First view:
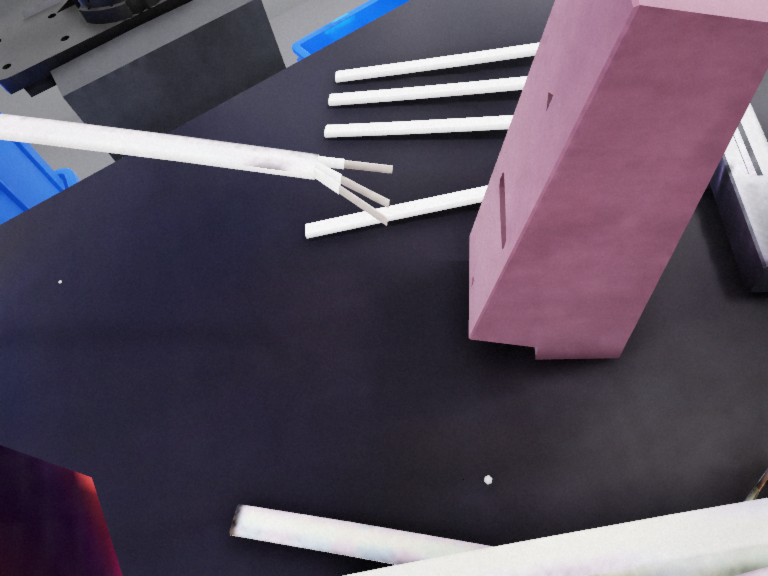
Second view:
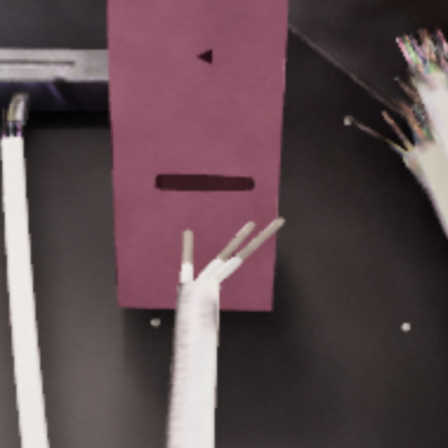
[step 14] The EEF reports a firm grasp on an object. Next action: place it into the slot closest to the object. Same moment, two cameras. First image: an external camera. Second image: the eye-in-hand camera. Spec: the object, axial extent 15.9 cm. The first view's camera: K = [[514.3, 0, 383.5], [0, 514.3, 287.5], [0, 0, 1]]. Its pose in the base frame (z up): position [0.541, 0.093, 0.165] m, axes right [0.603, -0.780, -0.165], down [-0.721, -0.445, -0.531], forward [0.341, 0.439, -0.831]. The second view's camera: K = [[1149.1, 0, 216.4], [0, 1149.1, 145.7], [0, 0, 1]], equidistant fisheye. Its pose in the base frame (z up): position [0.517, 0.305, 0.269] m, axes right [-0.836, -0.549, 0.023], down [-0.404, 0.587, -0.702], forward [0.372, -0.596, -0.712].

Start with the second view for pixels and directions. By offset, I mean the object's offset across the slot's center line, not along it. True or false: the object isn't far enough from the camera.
True

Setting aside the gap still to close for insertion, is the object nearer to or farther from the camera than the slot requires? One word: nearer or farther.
nearer

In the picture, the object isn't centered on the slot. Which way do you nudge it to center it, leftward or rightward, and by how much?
Leftward, 7 mm

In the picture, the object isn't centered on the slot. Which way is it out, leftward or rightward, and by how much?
Rightward, 7 mm
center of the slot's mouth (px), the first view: (502, 209)
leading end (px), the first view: (390, 194)
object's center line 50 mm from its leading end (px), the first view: (189, 170)
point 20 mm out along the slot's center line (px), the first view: (429, 200)
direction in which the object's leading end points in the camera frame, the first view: [0.99, 0.11, 0.02]
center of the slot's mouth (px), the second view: (204, 183)
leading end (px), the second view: (234, 227)
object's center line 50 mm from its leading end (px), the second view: (237, 377)
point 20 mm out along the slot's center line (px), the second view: (203, 228)
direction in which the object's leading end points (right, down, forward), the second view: [0.00, -0.52, 0.85]
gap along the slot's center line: 31 mm
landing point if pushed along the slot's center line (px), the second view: (234, 155)
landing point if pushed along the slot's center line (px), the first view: (512, 210)

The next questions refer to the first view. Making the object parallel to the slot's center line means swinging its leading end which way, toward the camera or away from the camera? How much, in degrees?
toward, 0.5 deg
